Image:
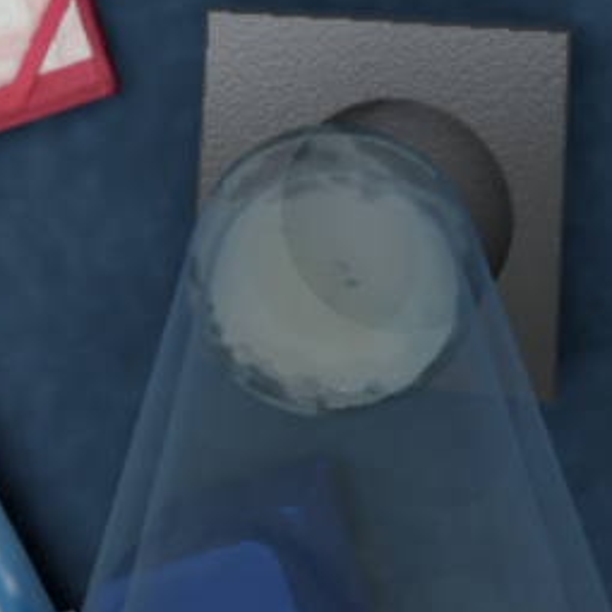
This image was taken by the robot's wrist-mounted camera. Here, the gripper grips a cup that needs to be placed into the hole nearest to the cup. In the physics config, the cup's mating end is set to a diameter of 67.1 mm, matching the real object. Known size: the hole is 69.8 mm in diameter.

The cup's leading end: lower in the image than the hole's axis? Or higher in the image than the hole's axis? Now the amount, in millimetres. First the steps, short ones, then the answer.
Leading end at (333, 259), hole at (394, 215)
Gap along the axis ≈ 75.1 mm
Pushed straight in, it lands at (379, 193)
Its miss has a component of 21.4 px up in the image
Scale that way ≈ 3.36 px/mm
Offset = 21.4 / 3.36 = 6.4 mm
So: 6.4 mm higher
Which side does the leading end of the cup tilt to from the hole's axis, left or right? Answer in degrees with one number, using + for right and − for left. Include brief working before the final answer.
Leading end at (333, 259)
50 mm back along its center line: (338, 365)
If it were straight, that would be at (285, 328)
The difference has a component of 51.7 px right
At about 5.13 px/mm, that's 51.7 / 5.13 = 10.1 mm
Its tail end leans asin(10.1 / 50) = 12° that way, so its leading end points left
So: -12
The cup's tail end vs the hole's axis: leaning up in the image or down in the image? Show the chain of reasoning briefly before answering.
Leading end at (333, 259)
50 mm back along its center line: (338, 365)
If it were straight, that would be at (285, 328)
The difference has a component of 35.8 px down in the image
At about 5.27 px/mm, that's 35.8 / 5.27 = 6.8 mm
Its tail end leans asin(6.8 / 50) = 8° that way, so its leading end points up in the image
So: down
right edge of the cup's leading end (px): (474, 255)
